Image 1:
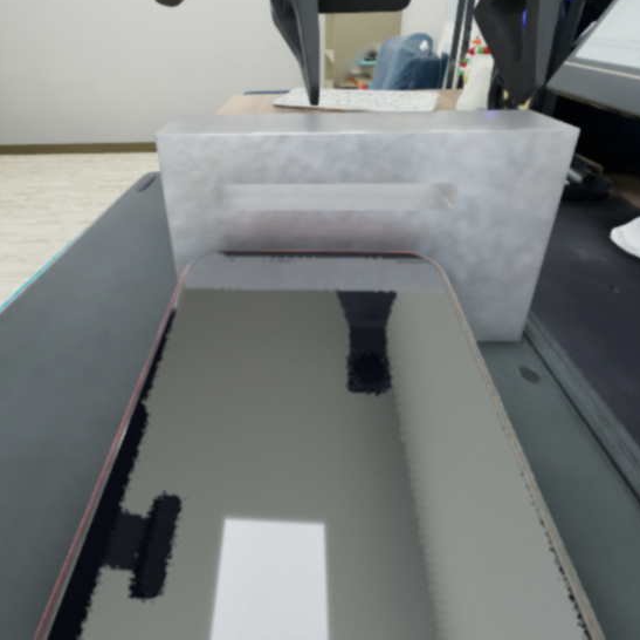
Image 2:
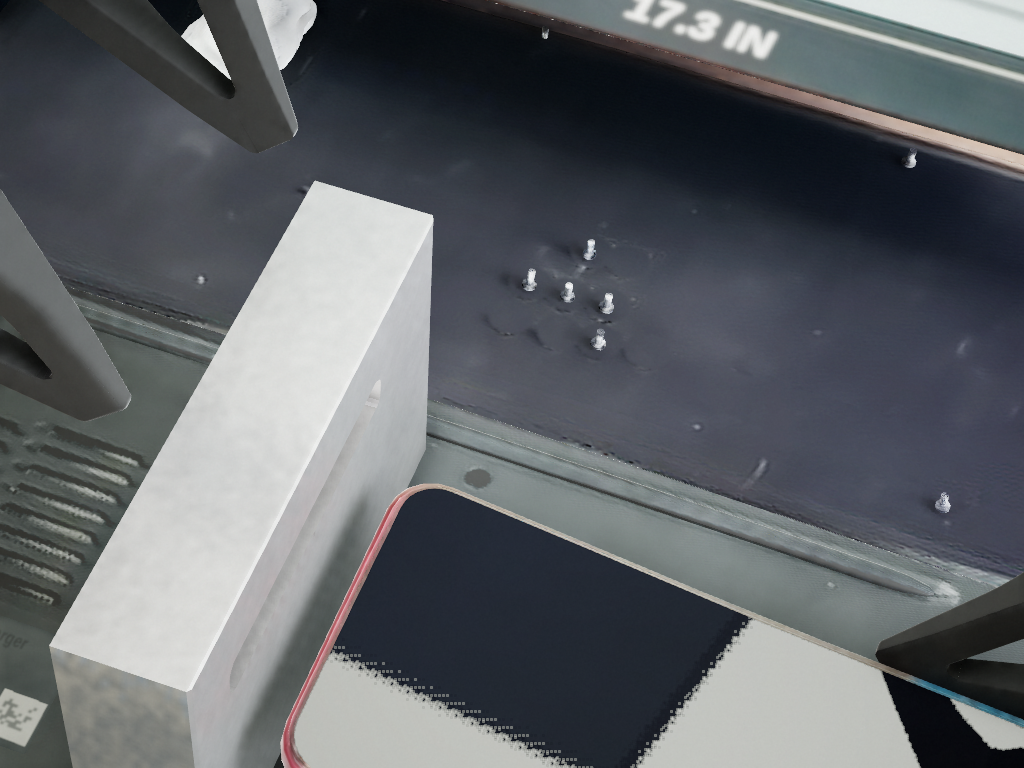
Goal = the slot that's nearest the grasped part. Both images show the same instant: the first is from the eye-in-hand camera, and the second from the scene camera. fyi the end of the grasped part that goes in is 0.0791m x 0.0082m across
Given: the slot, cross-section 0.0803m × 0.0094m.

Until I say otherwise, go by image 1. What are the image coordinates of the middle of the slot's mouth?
[332, 197]
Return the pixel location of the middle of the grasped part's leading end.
[311, 256]
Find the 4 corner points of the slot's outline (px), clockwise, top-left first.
[209, 184], [460, 183], [456, 209], [212, 210]
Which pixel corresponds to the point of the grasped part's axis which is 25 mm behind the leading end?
[314, 318]
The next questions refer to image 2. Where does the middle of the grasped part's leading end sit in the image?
[337, 614]
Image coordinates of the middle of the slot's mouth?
[308, 528]
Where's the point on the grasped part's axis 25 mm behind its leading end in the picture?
[448, 659]
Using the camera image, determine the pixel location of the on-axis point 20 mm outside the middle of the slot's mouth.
[400, 557]
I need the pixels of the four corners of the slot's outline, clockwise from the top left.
[380, 372], [380, 400], [230, 698], [228, 672]
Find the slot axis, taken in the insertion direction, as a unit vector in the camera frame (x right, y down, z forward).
[-0.94, -0.29, 0.17]
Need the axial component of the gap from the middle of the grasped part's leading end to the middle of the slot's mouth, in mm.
8.9
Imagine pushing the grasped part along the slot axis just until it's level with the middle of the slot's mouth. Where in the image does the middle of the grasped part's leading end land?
[297, 601]
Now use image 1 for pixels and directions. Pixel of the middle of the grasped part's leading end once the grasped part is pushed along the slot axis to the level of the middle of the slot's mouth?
[310, 242]
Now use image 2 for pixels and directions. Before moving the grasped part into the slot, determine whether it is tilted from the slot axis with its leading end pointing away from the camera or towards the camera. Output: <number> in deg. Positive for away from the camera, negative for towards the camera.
-6.6
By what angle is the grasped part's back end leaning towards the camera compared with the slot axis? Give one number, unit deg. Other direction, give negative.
-6.6
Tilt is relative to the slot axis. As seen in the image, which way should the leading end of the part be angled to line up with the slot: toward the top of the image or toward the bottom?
bottom
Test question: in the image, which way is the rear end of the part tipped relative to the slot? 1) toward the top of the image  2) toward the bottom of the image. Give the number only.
2
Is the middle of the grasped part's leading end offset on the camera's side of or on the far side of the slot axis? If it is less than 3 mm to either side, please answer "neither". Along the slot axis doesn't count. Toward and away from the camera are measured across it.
Far side
